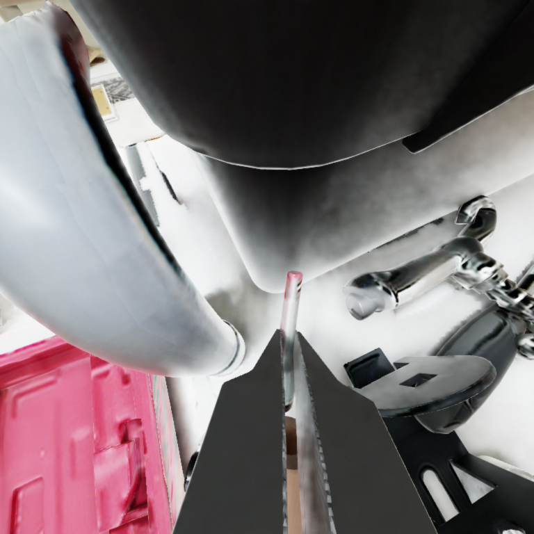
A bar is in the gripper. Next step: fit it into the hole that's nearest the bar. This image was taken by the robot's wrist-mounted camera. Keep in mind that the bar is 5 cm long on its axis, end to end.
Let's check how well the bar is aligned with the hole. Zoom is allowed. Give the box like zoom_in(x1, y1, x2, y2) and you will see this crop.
zoom_in(150, 270, 340, 460)
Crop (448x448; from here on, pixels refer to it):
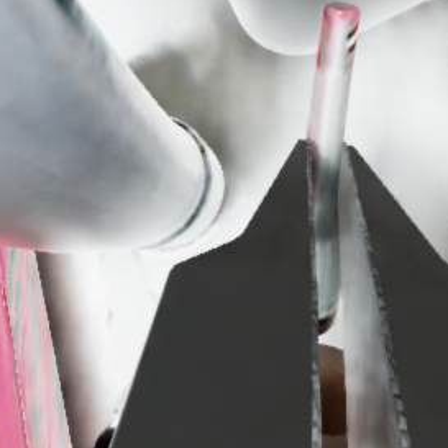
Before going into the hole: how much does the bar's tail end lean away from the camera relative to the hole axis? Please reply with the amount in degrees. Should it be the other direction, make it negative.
-4
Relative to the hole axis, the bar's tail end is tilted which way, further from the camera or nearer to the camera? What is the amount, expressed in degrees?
4 degrees nearer
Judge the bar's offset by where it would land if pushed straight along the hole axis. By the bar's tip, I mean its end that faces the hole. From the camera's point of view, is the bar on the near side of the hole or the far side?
The far side.
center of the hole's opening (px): (323, 397)
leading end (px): (305, 315)
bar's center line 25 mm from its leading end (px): (325, 167)
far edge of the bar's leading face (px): (309, 293)
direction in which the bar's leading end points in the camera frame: [-0.11, 0.99, 0.13]
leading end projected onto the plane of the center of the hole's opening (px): (302, 337)
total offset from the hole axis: 10.6 mm
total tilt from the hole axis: 4 degrees
